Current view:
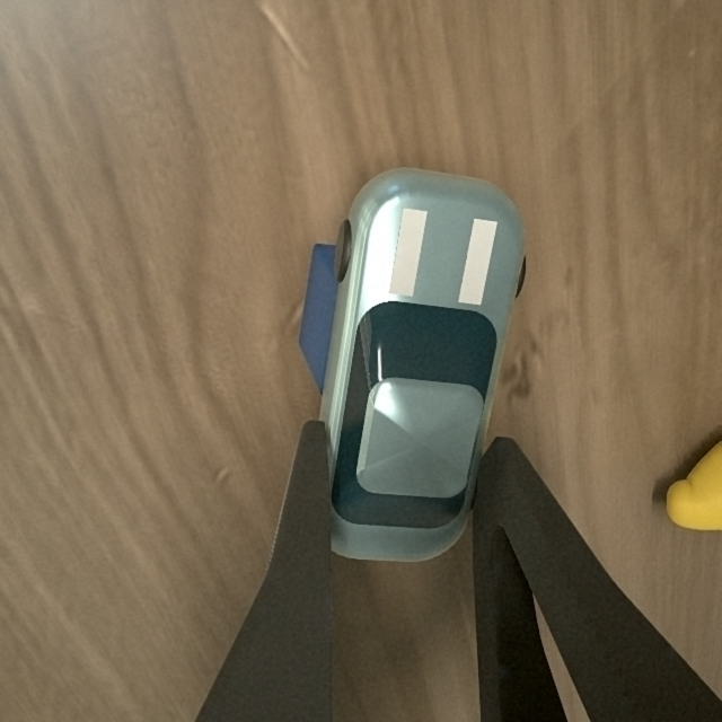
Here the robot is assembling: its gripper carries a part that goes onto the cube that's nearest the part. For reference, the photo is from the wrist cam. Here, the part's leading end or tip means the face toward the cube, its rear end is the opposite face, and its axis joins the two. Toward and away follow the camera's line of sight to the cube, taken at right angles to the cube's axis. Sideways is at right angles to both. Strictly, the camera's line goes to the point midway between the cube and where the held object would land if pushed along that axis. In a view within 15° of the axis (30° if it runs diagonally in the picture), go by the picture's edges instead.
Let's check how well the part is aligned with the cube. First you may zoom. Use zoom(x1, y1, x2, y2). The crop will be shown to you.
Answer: zoom(110, 130, 520, 540)
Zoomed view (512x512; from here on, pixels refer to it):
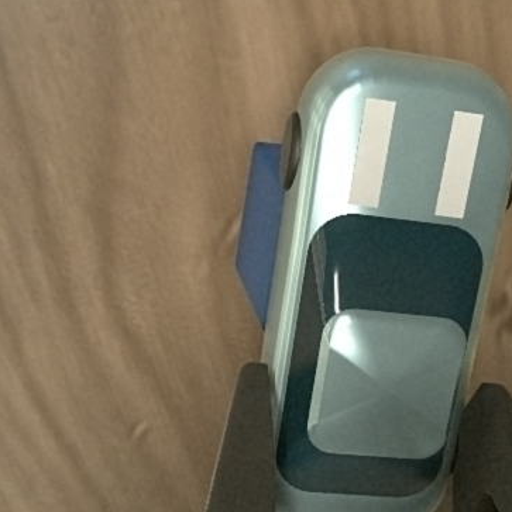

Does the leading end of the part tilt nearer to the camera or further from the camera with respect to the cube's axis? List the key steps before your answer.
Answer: If it were straight, the part would be seen about 34° from end-on
It's seen about 21° from end-on
Its rear end leans 34 - 21 = 13° nearer to the camera, so its leading end points further from the camera
Answer: Further

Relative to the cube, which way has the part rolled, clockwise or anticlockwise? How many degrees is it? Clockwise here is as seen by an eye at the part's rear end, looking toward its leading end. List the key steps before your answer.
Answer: Across its leading end, its midline runs from (261, 284) to (464, 305)
Matched to the cube, that would run from (261, 286) to (465, 303)
So it's rolled about 1° clockwise
Answer: Clockwise, 1°

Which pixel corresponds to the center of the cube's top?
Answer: (349, 270)

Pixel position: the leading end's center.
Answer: (365, 295)

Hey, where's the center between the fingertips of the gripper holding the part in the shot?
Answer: (365, 392)

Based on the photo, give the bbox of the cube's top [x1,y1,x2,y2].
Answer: [260, 190, 439, 339]

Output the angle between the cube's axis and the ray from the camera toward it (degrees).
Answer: 32°

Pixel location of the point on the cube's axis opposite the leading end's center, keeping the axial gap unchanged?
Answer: (366, 294)

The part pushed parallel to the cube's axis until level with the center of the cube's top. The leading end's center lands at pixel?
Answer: (348, 271)

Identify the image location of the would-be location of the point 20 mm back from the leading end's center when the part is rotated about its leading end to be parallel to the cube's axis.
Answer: (412, 364)

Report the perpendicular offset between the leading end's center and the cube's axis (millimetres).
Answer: 0.2 mm
